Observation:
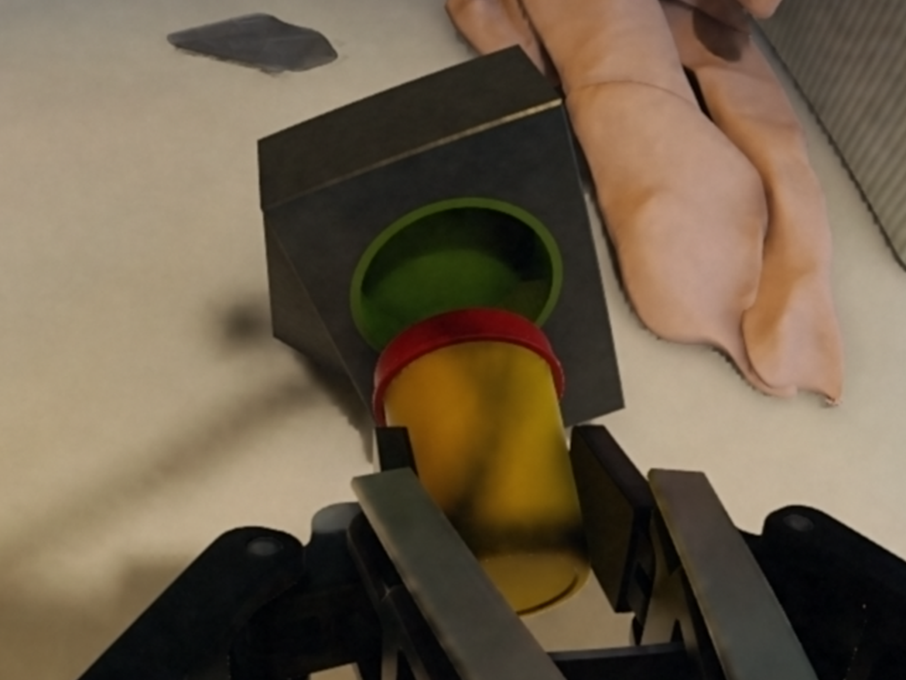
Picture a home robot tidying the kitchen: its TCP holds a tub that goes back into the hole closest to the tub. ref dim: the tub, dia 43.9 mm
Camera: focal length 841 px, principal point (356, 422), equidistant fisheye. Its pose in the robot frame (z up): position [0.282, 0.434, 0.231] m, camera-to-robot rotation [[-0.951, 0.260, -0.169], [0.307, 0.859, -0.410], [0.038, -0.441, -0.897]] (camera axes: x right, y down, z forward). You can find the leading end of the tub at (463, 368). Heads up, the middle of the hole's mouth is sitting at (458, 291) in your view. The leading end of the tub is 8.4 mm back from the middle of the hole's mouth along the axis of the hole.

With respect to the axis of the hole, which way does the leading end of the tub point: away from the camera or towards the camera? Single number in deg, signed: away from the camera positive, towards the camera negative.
-6
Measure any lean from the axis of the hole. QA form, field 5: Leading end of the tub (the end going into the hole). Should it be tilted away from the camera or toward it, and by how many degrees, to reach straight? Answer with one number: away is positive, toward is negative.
6°
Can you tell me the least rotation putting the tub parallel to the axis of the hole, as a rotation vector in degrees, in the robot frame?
[7, -2, 2]
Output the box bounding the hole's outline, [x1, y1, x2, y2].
[360, 207, 553, 365]
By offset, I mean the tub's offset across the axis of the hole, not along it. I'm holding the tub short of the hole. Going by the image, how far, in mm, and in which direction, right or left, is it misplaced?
4 mm, left
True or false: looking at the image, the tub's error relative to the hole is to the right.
False
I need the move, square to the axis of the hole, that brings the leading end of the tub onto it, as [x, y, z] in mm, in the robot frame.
[-0.2, -5.1, 15.5]
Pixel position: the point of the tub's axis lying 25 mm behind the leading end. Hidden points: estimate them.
(480, 456)
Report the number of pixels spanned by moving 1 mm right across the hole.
4.4
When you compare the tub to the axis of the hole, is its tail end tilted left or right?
left
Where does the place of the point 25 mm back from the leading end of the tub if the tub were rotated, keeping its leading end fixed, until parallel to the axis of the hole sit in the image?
(487, 446)
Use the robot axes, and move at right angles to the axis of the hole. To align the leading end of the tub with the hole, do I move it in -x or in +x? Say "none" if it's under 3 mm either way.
none
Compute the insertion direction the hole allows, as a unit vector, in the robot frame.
[-0.19, -0.93, -0.31]
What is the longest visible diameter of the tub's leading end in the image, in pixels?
178
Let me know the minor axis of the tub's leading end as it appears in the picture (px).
113
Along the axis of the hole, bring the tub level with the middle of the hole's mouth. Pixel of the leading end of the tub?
(456, 345)
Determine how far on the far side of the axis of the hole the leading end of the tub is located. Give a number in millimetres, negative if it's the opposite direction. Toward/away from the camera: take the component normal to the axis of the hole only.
16
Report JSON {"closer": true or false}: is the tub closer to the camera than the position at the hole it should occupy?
{"closer": false}
